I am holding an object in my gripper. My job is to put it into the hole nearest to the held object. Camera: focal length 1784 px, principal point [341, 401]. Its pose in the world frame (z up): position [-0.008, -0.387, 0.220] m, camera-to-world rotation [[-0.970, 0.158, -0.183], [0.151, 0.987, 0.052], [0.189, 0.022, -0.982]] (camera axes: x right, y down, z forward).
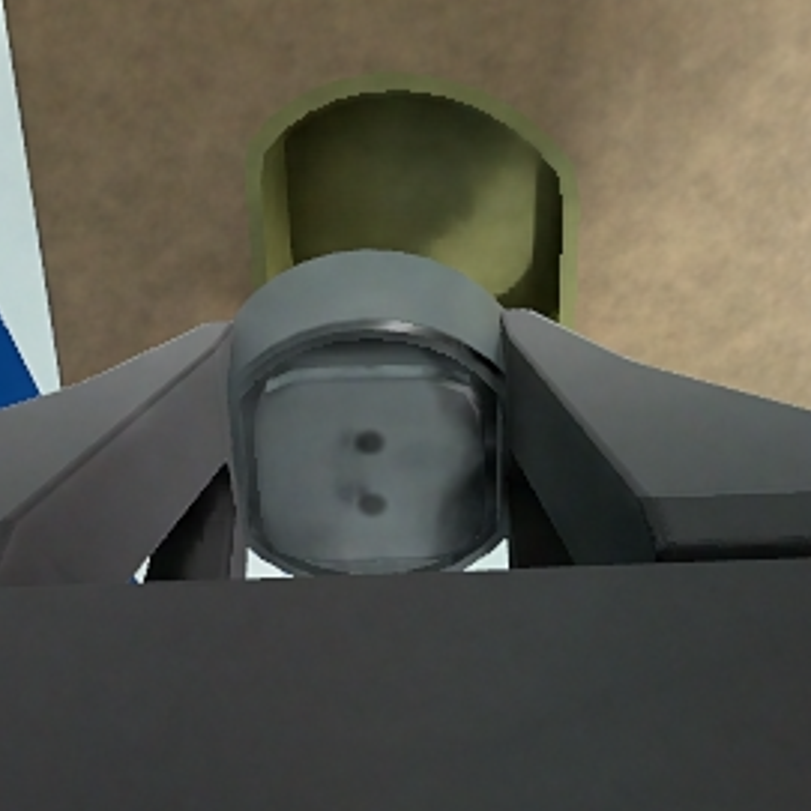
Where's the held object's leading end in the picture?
[371, 381]
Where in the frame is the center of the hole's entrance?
[409, 250]
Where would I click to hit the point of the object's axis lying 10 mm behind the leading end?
[371, 447]
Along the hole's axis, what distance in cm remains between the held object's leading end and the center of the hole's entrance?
1.53 cm
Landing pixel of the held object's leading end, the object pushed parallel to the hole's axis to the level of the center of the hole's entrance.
[407, 296]
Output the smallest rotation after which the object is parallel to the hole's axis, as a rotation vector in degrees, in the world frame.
[1, 11, -7]
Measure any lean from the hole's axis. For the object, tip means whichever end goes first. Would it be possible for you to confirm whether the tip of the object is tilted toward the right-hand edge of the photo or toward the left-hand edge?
It is tilted toward the left-hand edge.
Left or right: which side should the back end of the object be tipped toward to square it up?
Left
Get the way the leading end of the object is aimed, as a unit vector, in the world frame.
[-0.26, -0.51, -0.82]
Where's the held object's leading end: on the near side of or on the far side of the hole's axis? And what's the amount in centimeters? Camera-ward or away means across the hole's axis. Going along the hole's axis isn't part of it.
0.48 cm to the far side
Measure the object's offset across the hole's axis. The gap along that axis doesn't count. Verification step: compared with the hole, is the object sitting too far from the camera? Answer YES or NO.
YES
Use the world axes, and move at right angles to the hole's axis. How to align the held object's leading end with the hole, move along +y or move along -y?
-y
